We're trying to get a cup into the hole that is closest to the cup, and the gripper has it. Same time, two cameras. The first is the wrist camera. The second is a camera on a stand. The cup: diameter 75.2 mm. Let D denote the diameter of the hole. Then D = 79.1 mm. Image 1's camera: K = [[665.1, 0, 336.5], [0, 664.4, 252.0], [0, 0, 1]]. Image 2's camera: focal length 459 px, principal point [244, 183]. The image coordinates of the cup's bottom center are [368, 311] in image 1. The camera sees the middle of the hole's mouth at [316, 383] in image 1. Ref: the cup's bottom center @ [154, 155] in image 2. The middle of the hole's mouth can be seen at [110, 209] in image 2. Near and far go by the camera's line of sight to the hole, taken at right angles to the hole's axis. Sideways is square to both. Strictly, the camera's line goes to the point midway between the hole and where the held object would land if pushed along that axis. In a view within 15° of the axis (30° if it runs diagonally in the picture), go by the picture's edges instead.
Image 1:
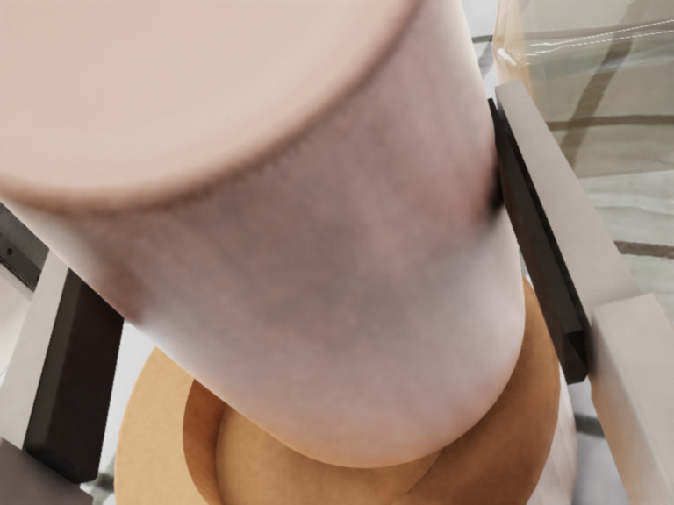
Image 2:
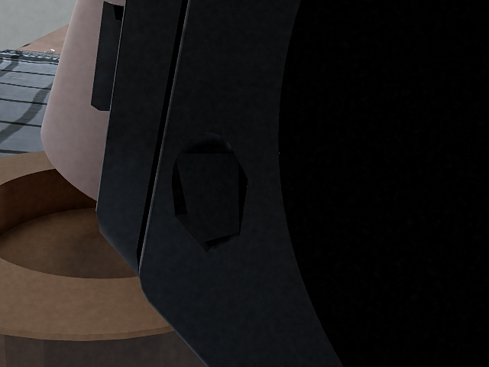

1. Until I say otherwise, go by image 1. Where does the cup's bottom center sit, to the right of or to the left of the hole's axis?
Right
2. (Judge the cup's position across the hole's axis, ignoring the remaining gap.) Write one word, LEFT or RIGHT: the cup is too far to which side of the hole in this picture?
RIGHT
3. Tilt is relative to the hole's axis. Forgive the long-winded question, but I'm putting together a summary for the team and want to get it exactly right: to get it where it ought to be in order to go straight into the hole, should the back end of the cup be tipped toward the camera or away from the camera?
Away
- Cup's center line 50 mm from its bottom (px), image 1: [311, 217]
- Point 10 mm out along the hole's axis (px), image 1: [301, 363]
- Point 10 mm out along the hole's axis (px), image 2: [111, 180]
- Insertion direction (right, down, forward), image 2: [-0.14, 0.92, 0.37]
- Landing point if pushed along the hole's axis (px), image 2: [152, 191]
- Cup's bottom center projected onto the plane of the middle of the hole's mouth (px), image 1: [385, 341]
